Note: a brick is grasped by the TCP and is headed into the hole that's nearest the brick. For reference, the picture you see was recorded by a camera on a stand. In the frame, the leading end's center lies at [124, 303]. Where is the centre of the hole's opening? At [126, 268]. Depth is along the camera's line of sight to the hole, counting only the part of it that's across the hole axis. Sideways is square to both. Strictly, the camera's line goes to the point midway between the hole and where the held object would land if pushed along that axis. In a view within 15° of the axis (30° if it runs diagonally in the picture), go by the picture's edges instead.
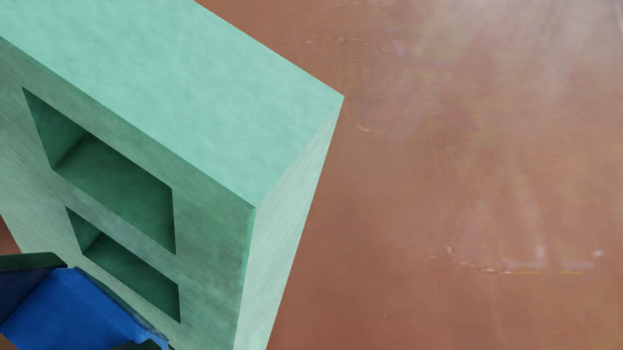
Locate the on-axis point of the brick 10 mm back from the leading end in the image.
[98, 333]
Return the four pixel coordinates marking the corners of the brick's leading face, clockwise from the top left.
[69, 260], [105, 283], [174, 343], [146, 327]
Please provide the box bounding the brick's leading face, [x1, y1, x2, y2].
[69, 260, 174, 343]
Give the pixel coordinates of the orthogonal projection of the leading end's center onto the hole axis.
[105, 292]
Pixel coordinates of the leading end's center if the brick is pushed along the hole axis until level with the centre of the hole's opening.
[144, 279]
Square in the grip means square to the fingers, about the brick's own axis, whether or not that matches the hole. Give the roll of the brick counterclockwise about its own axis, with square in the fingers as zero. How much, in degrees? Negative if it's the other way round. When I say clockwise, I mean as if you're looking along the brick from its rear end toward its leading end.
6
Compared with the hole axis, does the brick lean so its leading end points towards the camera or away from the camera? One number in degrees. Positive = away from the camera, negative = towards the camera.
-13
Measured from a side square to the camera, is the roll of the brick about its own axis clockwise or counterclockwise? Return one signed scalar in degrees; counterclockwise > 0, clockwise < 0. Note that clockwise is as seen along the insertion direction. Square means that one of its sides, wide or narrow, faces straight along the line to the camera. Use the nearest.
21
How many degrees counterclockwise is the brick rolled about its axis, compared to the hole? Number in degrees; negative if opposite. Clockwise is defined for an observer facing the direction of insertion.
6
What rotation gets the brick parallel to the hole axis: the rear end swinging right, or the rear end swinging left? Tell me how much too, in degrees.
Right, 1°
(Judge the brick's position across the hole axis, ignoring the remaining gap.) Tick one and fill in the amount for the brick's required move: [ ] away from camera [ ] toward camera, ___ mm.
Away from camera, 3.4 mm
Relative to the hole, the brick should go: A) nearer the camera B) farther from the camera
B
